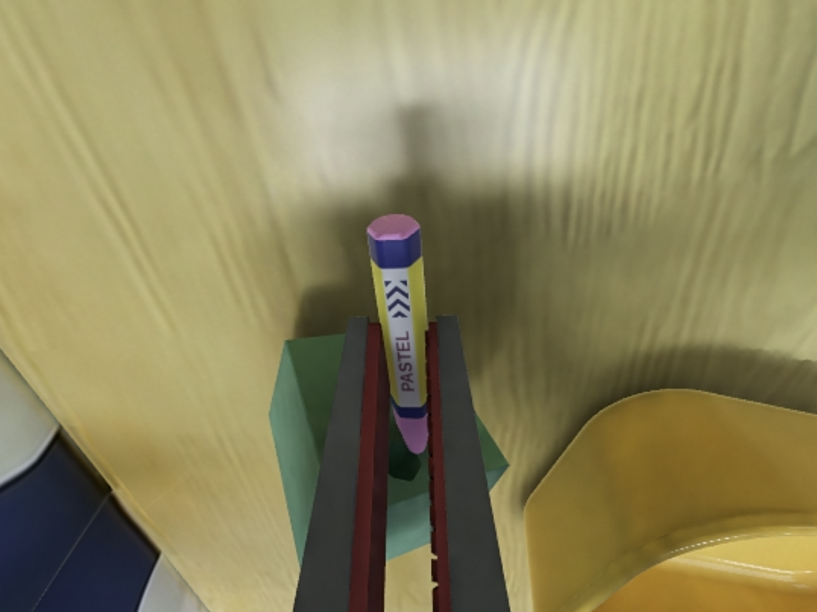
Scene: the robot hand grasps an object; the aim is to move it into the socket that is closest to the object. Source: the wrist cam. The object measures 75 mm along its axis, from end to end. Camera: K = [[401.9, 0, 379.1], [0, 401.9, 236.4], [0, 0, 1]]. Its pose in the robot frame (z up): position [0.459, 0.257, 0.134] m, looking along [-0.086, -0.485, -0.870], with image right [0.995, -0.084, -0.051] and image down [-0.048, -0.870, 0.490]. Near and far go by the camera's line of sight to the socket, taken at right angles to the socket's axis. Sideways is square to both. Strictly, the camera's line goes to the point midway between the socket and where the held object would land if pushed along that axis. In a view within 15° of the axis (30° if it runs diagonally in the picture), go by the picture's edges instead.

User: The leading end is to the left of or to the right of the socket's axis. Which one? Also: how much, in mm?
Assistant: right, 2.0 mm

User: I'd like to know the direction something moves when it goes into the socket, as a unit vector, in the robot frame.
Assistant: [-0.35, -0.94, 0.00]

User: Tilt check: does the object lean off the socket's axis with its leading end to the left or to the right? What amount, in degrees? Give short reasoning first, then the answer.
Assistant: Leading end at (417, 446)
50 mm back along its center line: (402, 315)
If it were straight, that would be at (482, 325)
The difference has a component of 73.7 px to the left
At about 4.24 px/mm, that's 73.7 / 4.24 = 17.4 mm
Its tail end leans asin(17.4 / 50) = 20° that way, so its leading end points to the right
=> right, 20°

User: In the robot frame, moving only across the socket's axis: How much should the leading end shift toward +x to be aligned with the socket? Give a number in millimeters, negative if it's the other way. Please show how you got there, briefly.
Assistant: Move to the right ≈ -2.0 mm, along [0.84, -0.31, 0.44]
Move further from the camera ≈ -4.5 mm, along [0.41, -0.15, -0.90]
x: -2.0 × 0.84 + -4.5 × 0.41 = -3.5 mm
=> -3.5

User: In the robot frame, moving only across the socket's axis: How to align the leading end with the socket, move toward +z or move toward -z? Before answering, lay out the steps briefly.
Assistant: Move to the right ≈ -2.0 mm, along [0.84, -0.31, 0.44]
Move further from the camera ≈ -4.5 mm, along [0.41, -0.15, -0.90]
z: -2.0 × 0.44 + -4.5 × -0.9 = 3.2 mm
=> +z

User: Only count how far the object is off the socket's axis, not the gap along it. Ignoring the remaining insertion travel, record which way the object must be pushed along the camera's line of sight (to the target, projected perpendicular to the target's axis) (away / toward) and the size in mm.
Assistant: Toward, 4.5 mm

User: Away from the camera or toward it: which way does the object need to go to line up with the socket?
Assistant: toward

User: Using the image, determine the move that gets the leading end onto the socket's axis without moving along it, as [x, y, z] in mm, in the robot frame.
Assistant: [-3.6, 1.3, 3.2]

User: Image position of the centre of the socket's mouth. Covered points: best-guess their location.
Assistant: (401, 460)

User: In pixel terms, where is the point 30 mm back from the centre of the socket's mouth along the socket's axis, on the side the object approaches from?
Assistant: (435, 395)

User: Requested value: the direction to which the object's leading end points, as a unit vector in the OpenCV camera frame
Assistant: [0.11, 0.88, 0.47]

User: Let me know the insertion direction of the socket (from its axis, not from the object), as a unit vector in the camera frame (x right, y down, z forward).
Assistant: [-0.27, 0.83, 0.48]

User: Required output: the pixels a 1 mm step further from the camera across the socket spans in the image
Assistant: 3.0

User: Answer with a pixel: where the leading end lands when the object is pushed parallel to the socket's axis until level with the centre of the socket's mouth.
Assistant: (413, 452)

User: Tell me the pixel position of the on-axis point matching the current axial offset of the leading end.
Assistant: (404, 453)
